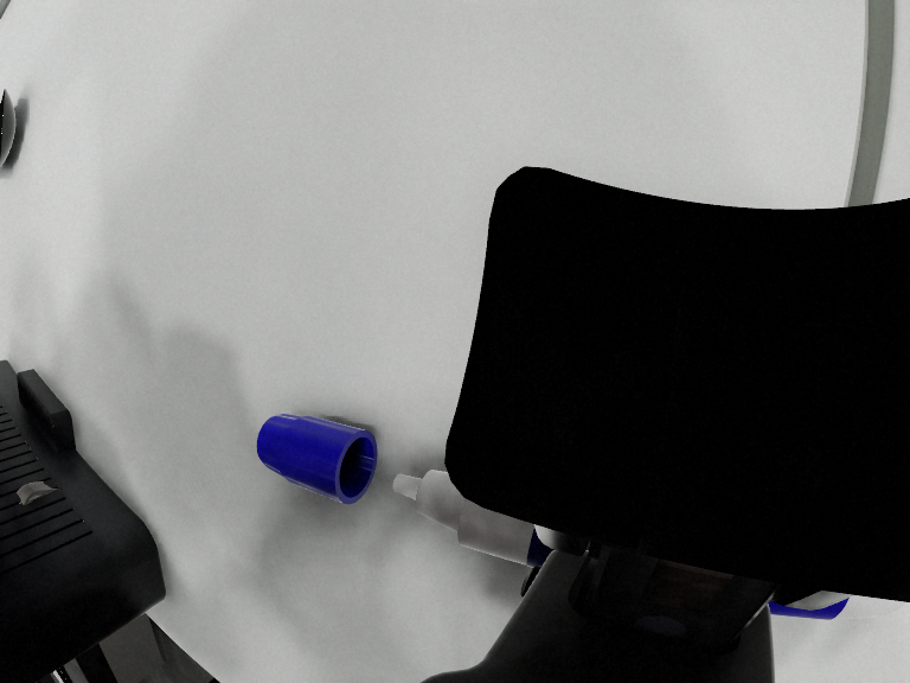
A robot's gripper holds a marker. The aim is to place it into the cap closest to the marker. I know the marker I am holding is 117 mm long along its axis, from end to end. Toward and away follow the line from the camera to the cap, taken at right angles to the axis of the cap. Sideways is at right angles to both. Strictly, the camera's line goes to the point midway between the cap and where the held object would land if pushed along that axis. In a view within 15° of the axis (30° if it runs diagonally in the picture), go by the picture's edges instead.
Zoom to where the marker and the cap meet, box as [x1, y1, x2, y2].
[260, 290, 570, 600]
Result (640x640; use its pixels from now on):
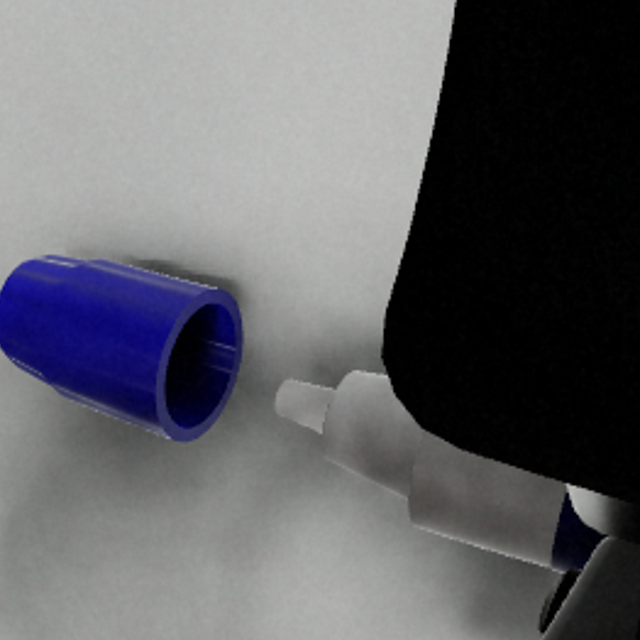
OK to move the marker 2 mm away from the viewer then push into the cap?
No. Swing the marker's rear end 2 degrees toward the top of the picture, pivoting on its leading end. Then make that move, and push it straight in.
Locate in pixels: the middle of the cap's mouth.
[201, 366]
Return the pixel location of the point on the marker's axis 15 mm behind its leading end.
[411, 437]
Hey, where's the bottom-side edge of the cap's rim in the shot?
[183, 428]
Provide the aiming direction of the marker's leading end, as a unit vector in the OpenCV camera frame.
[-0.91, -0.17, 0.37]
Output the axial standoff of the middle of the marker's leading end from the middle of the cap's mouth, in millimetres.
12 mm
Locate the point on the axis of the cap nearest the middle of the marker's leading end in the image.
[291, 393]
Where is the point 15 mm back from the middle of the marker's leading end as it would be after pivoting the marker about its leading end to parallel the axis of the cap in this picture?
[413, 432]
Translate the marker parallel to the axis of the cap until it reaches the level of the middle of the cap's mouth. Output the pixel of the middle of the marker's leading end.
[193, 368]
